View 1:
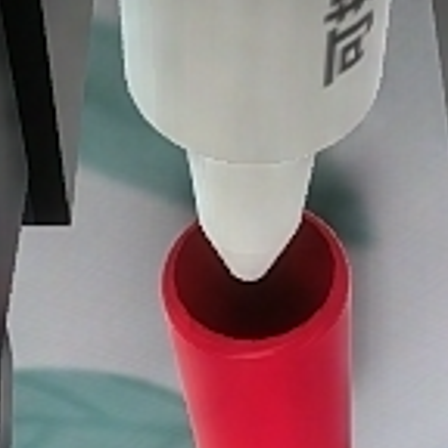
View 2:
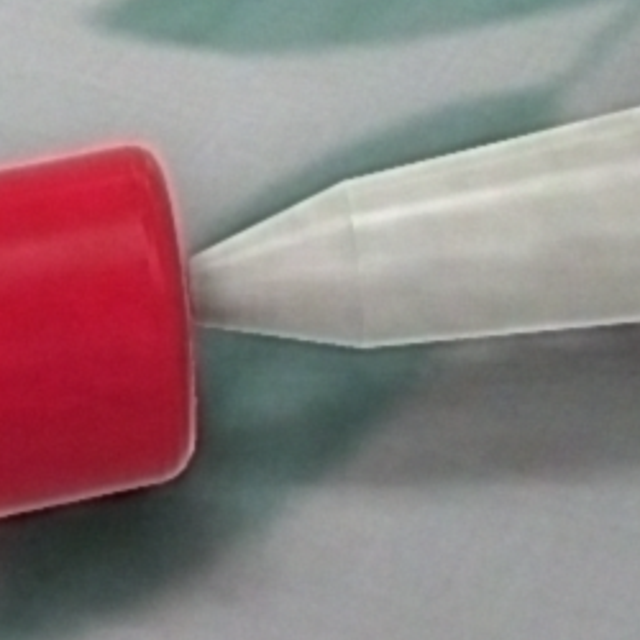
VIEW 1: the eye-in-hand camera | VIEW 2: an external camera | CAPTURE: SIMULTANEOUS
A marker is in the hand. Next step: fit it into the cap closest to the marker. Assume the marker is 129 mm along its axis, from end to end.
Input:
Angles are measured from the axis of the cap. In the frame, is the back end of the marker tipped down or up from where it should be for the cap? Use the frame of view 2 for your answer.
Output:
down
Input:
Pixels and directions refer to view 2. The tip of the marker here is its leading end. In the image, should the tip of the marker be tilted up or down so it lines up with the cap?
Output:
down
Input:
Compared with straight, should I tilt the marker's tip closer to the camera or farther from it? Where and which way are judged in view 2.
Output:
Closer to the camera.
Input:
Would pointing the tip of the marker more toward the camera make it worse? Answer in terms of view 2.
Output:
No
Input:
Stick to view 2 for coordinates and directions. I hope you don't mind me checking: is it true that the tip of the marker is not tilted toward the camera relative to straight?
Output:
Yes
